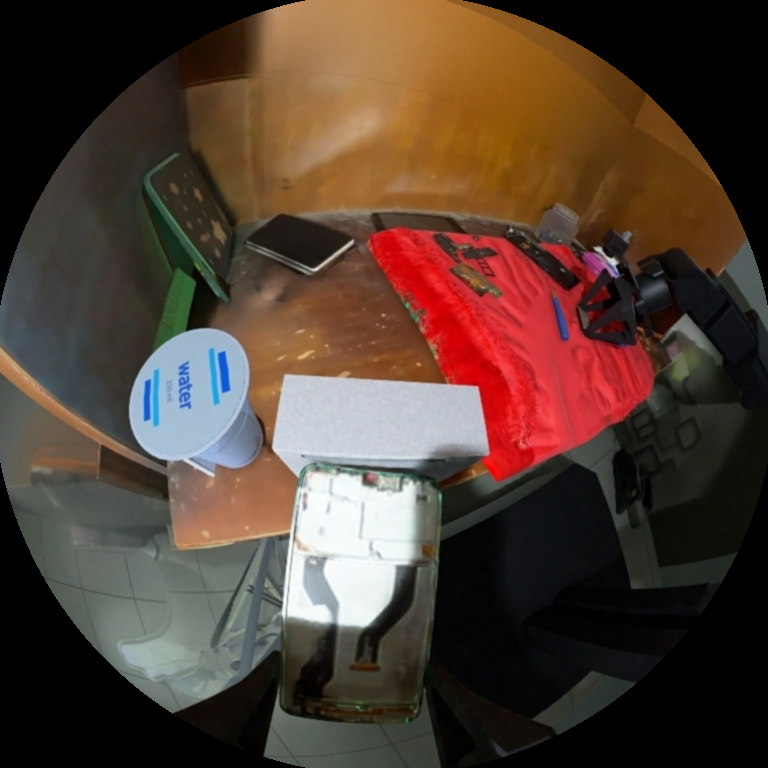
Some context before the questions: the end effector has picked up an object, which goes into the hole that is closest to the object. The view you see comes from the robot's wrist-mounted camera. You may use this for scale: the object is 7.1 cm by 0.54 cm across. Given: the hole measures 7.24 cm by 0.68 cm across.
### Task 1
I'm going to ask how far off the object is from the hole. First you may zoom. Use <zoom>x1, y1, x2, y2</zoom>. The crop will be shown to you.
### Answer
<zoom>220, 380, 540, 700</zoom>
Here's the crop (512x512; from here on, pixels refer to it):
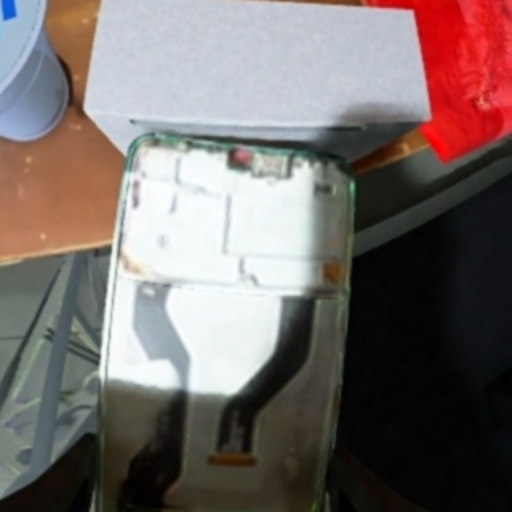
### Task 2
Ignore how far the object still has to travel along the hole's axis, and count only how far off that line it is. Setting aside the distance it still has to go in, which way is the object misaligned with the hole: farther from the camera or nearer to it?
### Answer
Farther
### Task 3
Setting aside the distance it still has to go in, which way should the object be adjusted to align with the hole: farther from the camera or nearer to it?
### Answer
Nearer
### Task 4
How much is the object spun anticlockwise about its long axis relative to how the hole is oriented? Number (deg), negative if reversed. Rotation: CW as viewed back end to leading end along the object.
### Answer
+1
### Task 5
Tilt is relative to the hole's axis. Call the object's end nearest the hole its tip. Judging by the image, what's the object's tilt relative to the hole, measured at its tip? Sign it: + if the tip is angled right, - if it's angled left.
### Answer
5°
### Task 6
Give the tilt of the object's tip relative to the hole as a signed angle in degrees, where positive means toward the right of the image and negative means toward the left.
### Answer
+5°
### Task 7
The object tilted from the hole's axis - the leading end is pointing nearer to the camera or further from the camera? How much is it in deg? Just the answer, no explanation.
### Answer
0°
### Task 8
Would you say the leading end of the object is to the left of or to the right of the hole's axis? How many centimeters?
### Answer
left, 0.21 cm
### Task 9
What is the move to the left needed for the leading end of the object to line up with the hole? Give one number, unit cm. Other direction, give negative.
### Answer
-0.21
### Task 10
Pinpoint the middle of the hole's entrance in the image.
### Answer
(251, 128)
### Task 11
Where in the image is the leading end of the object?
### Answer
(244, 146)
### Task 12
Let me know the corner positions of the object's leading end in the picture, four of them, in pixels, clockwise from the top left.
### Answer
(141, 130), (345, 153), (340, 156), (144, 134)
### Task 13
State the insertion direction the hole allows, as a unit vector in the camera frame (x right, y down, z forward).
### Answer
[-0.01, -0.87, 0.50]
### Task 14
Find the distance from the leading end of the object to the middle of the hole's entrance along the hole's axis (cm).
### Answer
0.40 cm
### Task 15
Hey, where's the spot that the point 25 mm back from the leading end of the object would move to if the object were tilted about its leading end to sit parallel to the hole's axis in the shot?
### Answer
(244, 225)
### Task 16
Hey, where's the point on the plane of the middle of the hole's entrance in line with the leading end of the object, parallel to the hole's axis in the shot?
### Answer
(244, 133)
